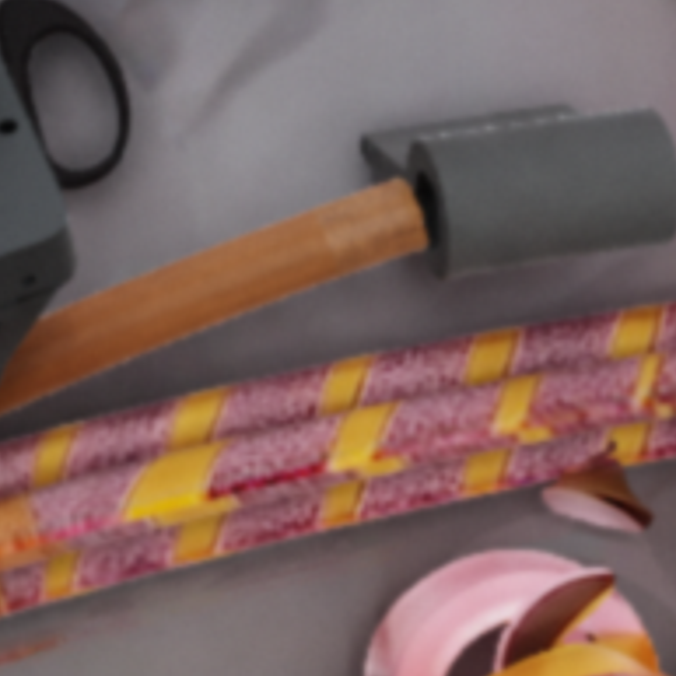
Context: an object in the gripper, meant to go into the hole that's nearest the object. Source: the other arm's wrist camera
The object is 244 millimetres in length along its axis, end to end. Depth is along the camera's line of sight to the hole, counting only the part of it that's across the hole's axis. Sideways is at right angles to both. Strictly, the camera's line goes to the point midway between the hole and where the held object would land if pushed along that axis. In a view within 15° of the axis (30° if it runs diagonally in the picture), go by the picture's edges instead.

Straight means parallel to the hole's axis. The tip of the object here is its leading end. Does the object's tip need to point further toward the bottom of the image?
Yes
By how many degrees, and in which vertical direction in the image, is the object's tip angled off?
9° up
